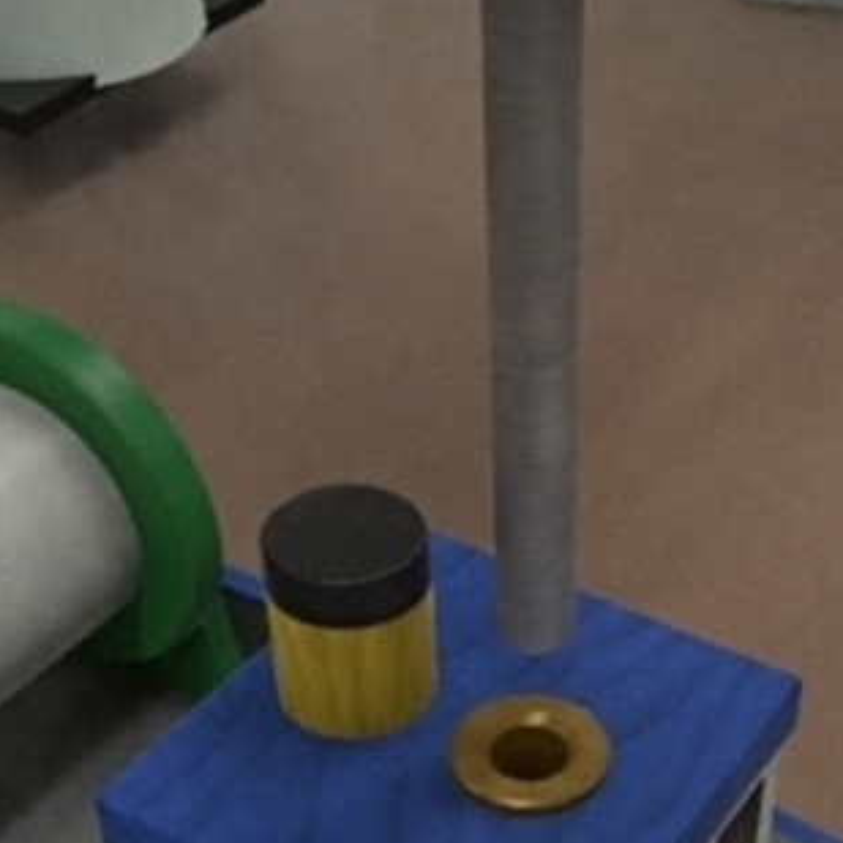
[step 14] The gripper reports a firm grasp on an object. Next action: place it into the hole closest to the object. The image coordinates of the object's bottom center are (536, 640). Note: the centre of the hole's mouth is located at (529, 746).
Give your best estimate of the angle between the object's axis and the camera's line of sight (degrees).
49.9
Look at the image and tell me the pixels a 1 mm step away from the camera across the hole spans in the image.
6.6
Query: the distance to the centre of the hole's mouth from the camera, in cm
18.9 cm
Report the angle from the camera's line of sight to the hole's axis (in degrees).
46.2
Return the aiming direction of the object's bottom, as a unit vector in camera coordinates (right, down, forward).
[-0.05, 0.72, 0.69]
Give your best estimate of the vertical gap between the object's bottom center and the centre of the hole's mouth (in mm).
10.5
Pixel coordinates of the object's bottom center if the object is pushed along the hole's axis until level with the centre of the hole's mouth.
(536, 715)
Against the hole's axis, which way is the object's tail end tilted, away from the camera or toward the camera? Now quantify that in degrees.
0.4° away
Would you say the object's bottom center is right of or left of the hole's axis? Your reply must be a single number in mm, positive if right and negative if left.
0.7
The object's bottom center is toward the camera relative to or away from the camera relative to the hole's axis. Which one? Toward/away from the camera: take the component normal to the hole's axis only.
away
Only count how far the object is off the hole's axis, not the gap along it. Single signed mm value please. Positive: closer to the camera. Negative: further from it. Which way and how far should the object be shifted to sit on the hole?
4.7
